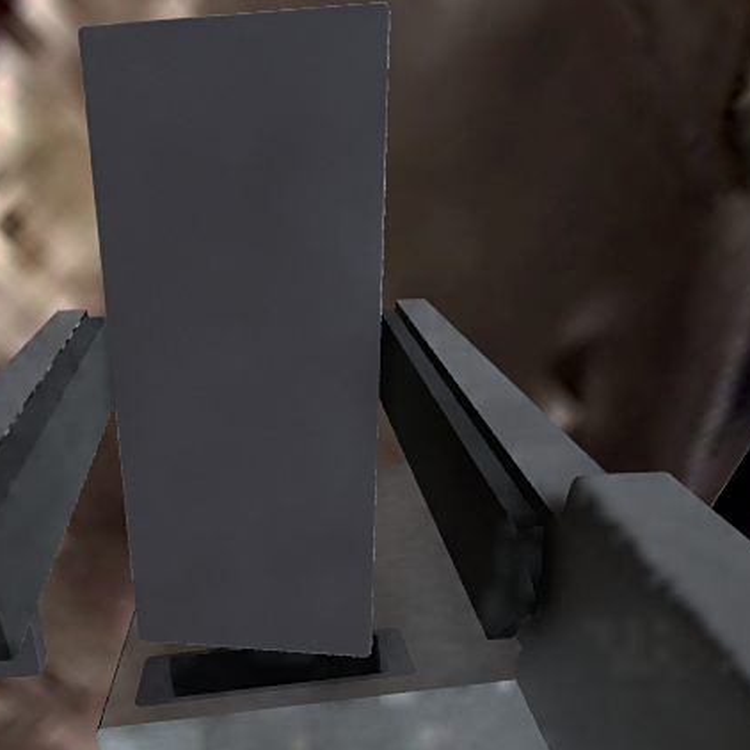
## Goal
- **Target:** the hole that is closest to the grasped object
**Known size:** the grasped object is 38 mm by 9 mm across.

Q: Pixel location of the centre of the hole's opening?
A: (273, 664)
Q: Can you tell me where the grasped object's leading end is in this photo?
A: (255, 632)
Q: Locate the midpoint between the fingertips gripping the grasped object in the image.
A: (243, 350)
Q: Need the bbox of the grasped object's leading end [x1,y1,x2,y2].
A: [137, 607, 371, 660]
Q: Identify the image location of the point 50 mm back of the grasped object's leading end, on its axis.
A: (244, 338)
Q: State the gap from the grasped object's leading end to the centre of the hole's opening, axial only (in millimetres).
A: 9 mm
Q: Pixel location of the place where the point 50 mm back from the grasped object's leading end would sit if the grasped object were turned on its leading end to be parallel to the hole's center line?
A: (213, 339)
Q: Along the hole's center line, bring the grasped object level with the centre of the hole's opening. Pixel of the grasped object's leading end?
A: (261, 675)
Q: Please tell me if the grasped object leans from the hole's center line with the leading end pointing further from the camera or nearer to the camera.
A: Further
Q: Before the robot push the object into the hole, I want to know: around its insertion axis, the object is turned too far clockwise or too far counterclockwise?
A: Too far clockwise
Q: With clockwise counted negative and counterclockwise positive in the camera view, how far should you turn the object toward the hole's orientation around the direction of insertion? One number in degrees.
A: +9°
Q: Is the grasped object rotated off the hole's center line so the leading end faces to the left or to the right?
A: Left
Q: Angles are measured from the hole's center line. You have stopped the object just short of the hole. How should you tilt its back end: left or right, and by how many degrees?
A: Left, 5°
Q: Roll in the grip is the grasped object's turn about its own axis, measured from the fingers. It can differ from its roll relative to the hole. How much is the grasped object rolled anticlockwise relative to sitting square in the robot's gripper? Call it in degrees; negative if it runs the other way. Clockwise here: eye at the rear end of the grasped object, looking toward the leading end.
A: -9
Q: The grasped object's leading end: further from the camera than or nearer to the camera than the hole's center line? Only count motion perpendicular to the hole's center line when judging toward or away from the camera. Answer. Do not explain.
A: Nearer
